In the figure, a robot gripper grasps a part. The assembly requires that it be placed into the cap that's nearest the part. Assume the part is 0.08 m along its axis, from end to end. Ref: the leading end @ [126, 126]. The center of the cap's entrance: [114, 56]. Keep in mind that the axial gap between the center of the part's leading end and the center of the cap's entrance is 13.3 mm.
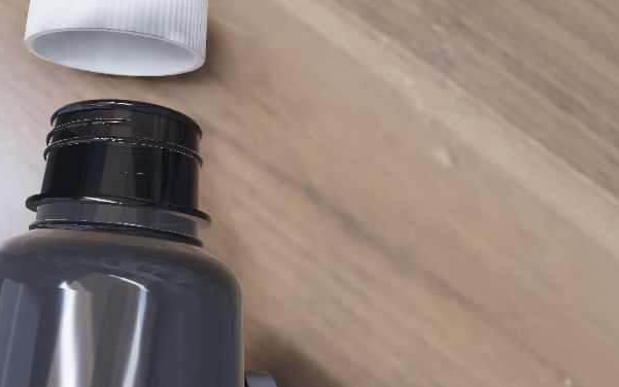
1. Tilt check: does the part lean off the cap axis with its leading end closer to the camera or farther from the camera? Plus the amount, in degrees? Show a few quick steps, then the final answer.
If it were straight, the part would be seen about 85° from end-on
It's seen about 71° from end-on
Its tail end leans 85 - 71 = 14° closer to the camera, so its leading end points farther from the camera
Final answer: 14° farther

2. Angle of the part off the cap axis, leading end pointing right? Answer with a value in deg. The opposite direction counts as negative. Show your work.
Leading end at [126, 126]
30 mm back along its center line: [111, 281]
If it were straight, that would be at [112, 276]
The difference has a component of 1.2 px left
At about 5.2 px/mm, that's 1.2 / 5.2 = 0.2 mm
Its tail end leans asin(0.2 / 30) = 0° that way
Final answer: 0

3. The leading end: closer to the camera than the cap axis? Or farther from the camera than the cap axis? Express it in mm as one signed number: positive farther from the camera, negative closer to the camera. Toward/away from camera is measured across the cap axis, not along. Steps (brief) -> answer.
Leading end at [126, 126], cap at [114, 56]
Gap along the axis ≈ 13.3 mm
Pushed straight in, it lands at [131, 67]
Its miss has a component of 9.0 px farther from the camera
Scale that way ≈ 1.11 px/mm
Offset = 9.0 / 1.11 = 8.1 mm
Final answer: +8.1

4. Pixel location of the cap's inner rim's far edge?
[114, 73]

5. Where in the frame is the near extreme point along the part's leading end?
[130, 97]

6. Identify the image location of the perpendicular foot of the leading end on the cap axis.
[107, 120]

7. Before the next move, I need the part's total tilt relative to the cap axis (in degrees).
14
